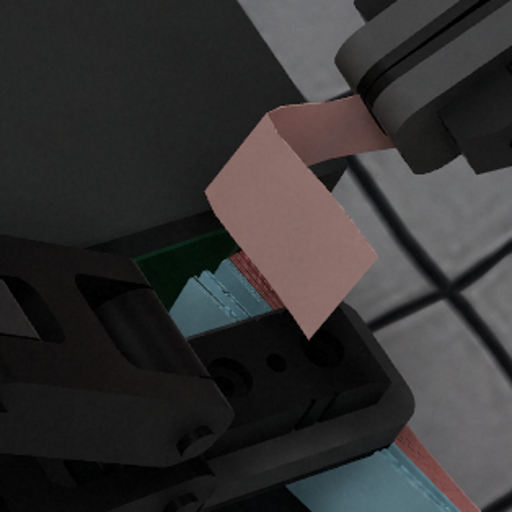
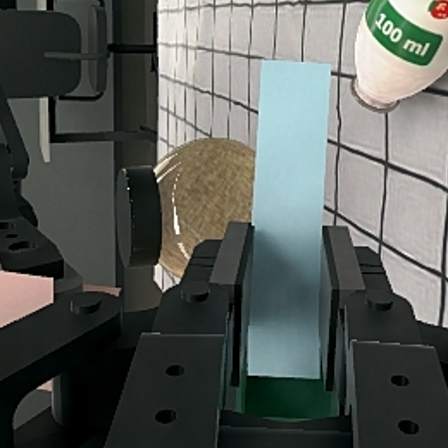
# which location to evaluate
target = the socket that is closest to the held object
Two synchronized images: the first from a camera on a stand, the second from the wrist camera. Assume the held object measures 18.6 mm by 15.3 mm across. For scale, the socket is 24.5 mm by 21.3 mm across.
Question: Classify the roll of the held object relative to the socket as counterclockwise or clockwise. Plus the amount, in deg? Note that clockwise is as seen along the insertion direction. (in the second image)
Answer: 0 degrees

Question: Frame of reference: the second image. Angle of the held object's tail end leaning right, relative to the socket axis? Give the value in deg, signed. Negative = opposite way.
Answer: -1

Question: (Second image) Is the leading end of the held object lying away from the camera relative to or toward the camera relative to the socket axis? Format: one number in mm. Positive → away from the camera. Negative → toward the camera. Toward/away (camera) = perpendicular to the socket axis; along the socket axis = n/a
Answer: 5.2

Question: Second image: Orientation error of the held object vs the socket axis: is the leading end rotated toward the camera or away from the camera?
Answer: Toward

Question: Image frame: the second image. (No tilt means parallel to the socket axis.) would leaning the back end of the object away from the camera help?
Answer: no

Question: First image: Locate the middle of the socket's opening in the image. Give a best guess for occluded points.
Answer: [157, 294]

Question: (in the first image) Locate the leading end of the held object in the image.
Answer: [205, 291]

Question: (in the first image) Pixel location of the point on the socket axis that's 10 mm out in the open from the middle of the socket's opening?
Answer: [194, 350]

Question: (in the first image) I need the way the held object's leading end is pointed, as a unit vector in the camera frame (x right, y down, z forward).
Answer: [-0.66, -0.70, 0.27]

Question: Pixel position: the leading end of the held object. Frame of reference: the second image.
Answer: [281, 364]

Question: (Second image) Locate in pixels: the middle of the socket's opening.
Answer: [291, 388]

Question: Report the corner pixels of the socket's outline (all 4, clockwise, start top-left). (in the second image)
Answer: [243, 360], [338, 365], [346, 421], [237, 415]

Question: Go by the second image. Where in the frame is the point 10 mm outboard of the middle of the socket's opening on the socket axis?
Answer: [294, 351]

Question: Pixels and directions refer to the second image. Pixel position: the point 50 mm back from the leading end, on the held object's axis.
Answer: [292, 163]

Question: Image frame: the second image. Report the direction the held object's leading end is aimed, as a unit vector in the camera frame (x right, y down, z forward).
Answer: [-0.05, 1.00, 0.00]

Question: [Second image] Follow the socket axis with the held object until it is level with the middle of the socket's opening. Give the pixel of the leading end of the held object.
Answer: [281, 375]

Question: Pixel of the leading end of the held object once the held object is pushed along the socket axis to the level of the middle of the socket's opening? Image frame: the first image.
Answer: [193, 274]
